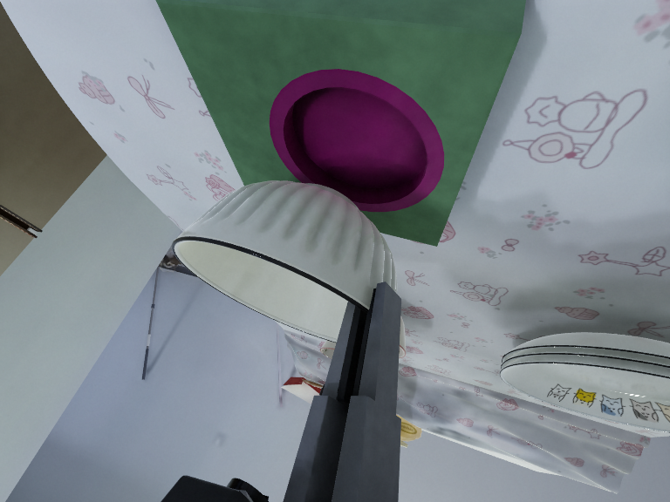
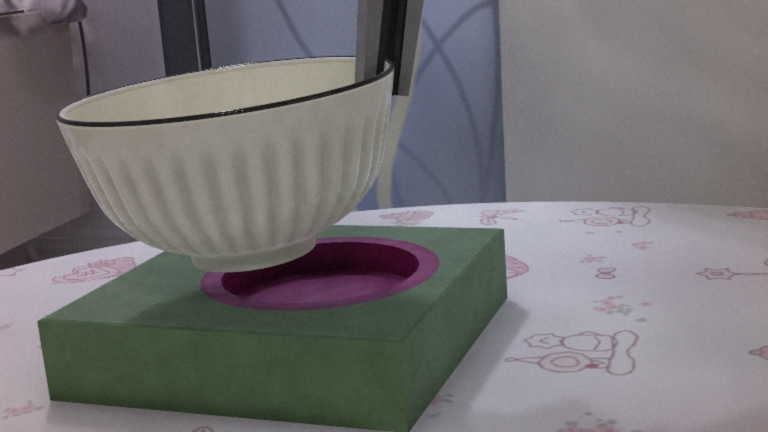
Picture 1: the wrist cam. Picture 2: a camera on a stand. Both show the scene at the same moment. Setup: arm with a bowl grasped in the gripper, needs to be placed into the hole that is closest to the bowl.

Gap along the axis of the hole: 16.5 mm
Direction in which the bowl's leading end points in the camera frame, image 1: [0.36, -0.84, 0.40]
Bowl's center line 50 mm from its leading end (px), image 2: (232, 120)
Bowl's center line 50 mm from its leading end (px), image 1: (291, 282)
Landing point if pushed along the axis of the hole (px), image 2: (259, 293)
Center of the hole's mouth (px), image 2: (320, 269)
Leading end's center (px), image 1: (326, 209)
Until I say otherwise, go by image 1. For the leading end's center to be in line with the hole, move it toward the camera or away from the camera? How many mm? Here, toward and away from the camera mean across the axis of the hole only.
Toward, 32.9 mm
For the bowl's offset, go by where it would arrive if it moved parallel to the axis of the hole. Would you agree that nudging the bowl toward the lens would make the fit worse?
No
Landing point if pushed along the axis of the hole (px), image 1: (335, 188)
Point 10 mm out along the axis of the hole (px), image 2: (318, 245)
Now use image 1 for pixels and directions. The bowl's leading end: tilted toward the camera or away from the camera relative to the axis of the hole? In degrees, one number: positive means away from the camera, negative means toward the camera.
-3
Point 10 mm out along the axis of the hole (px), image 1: (346, 169)
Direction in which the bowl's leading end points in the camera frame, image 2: [0.13, 0.96, 0.26]
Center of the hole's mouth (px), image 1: (352, 155)
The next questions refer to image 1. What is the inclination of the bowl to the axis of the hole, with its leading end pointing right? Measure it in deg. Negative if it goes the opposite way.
2
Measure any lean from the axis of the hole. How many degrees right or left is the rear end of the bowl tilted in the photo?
2° left.
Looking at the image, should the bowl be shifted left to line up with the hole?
No
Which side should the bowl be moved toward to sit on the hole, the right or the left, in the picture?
right
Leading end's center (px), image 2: (254, 251)
